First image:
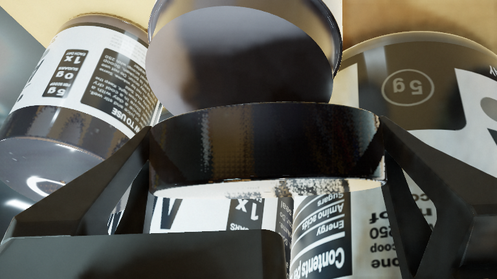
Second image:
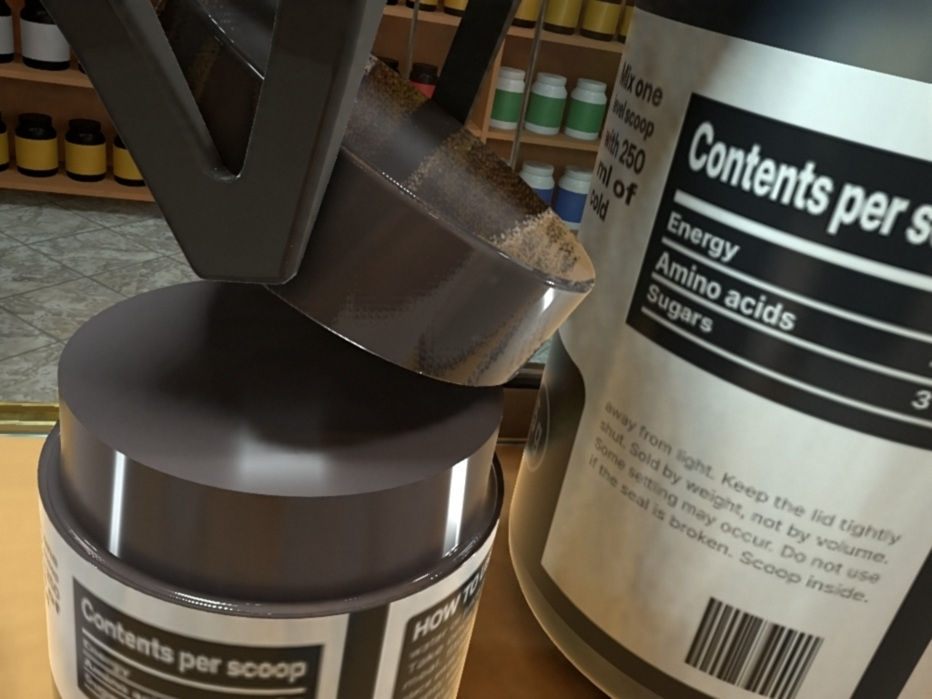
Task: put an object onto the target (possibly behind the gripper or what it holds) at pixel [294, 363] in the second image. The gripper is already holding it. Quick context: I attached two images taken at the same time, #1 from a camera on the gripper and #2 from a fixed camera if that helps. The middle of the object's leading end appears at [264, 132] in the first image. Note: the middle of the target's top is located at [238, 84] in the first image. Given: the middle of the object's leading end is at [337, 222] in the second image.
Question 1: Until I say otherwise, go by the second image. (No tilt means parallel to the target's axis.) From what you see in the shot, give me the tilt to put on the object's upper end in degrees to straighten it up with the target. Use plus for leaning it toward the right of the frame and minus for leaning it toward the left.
-27°

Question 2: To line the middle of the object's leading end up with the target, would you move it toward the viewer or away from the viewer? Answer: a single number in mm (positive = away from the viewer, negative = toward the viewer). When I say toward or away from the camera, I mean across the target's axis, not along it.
-13.2

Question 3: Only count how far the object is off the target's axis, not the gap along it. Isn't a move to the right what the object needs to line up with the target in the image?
No
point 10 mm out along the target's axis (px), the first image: [234, 101]
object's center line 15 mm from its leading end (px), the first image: [266, 168]
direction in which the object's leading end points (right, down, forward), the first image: [-0.04, -0.98, 0.19]
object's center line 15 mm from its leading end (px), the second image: [381, 161]
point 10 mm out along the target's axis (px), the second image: [299, 317]
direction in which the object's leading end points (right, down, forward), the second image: [-0.61, 0.72, 0.33]
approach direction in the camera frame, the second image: [-0.17, 0.88, 0.44]
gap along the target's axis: 25.2 mm
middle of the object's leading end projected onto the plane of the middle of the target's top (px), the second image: [324, 336]
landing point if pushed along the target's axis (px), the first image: [269, 87]
